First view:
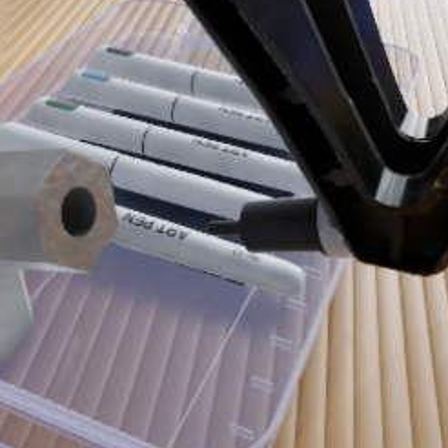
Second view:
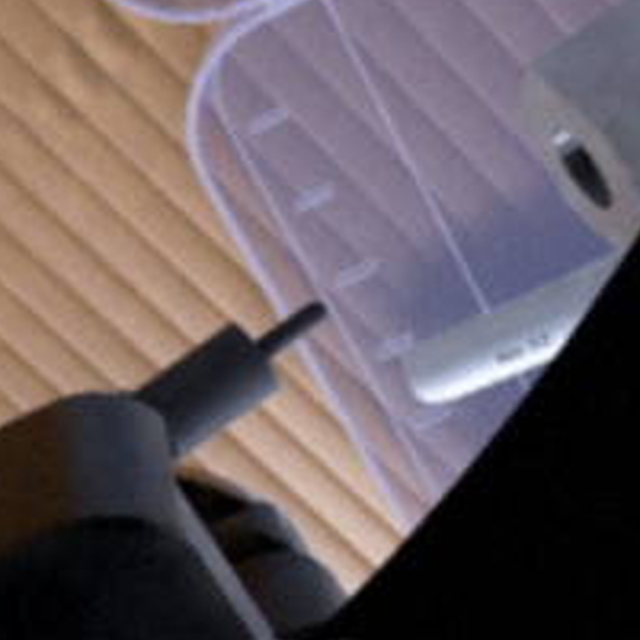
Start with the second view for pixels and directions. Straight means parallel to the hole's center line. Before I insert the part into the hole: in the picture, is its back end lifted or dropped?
Dropped
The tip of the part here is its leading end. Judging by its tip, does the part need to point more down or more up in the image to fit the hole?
down
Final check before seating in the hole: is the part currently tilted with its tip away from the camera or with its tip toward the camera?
It is tilted with its tip 5° away from the camera.
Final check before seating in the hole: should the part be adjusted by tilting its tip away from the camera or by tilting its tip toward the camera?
It should be adjusted by tilting its tip 5° toward the camera.
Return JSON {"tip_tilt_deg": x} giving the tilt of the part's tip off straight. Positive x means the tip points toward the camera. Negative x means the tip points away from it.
{"tip_tilt_deg": -5}
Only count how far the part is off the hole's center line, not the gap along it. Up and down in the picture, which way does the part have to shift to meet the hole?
Down
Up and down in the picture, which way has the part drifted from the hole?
Up
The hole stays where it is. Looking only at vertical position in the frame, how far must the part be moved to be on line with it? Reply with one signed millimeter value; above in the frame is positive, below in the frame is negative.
-3.0 mm
